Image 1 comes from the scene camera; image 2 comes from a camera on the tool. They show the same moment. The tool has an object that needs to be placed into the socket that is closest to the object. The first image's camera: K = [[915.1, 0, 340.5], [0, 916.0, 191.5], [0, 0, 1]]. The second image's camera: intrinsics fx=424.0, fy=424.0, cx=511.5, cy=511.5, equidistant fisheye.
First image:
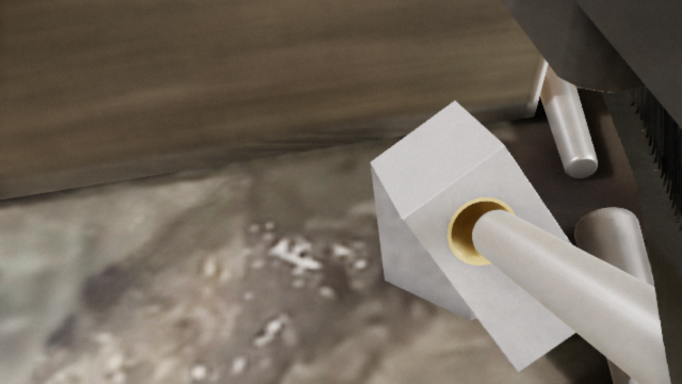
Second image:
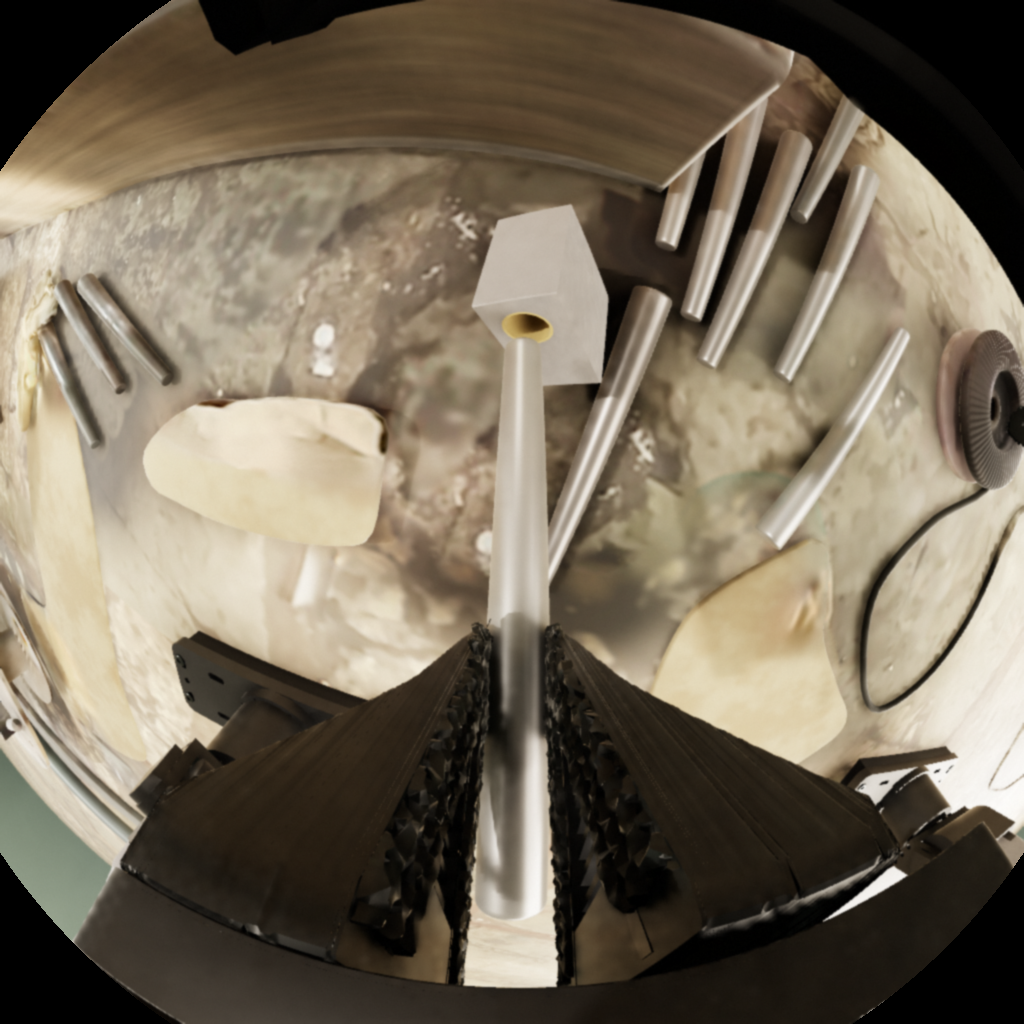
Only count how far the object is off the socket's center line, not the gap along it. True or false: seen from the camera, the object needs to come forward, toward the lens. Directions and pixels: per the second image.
False
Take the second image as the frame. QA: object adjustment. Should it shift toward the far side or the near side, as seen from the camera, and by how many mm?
Far side, 4 mm
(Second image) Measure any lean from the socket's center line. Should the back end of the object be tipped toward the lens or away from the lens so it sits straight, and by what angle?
Away from the lens, 4°
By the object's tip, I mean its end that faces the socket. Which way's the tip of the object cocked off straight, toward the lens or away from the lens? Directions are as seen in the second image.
Away
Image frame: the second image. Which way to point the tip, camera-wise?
Toward the camera.
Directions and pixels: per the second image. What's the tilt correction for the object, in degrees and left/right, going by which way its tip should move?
8° right
